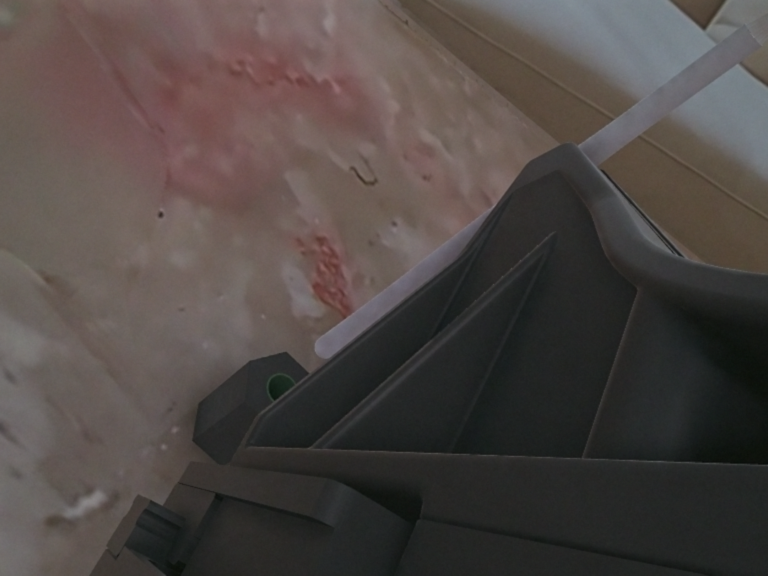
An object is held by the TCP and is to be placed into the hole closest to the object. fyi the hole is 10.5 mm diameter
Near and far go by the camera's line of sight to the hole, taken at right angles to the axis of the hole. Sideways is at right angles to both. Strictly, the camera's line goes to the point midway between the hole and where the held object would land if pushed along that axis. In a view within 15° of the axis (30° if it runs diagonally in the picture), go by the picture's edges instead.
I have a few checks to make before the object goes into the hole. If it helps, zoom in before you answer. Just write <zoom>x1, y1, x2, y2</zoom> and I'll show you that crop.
<zoom>170, 280, 430, 540</zoom>
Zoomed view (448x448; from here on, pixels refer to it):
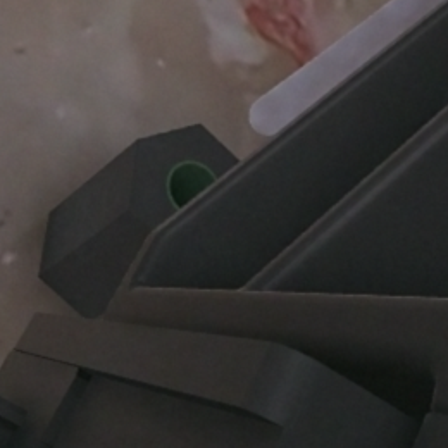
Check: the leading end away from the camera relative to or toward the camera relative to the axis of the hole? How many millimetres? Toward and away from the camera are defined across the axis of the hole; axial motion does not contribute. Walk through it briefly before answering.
Leading end at [258, 123], hole at [194, 189]
Gap along the axis ≈ 41.6 mm
Pushed straight in, it lands at [145, 206]
Its miss has a component of 49.3 px toward the camera
Scale that way ≈ 4.5 px/mm
Offset = 49.3 / 4.5 = 11.0 mm
Answer: 11.0 mm toward
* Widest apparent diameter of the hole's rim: 54 px
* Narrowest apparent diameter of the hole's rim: 45 px
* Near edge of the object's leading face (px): [248, 130]
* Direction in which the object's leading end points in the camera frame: [-0.59, 0.44, 0.68]
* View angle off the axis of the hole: 34°
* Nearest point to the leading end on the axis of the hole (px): [309, 107]
